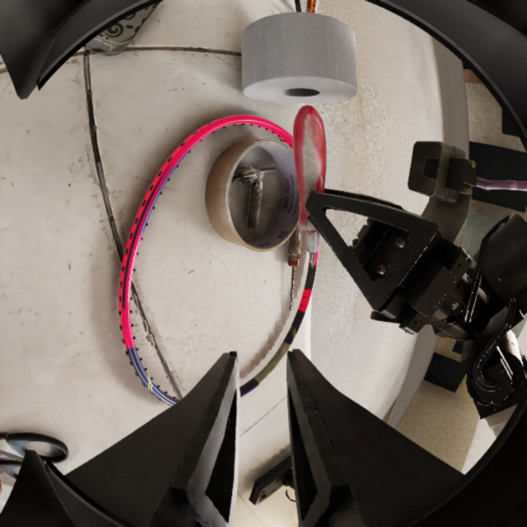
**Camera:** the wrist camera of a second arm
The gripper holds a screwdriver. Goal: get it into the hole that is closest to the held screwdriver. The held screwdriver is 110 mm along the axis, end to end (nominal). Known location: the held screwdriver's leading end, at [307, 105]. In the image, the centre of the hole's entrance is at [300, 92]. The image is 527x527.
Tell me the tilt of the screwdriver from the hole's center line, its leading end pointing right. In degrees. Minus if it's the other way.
-3

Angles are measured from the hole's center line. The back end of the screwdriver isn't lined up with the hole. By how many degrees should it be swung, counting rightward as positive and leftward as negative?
-3°
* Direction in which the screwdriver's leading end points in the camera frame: [-0.07, -0.91, -0.40]

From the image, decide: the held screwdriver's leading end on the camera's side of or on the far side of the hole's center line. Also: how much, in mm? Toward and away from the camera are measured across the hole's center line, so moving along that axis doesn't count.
Unclear from this view: somewhere between 23 mm to the camera's side and 9 mm to the camera's side. A closer look or another angle would help.
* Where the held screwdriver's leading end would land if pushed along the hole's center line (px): [306, 87]
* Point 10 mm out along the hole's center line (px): [300, 106]
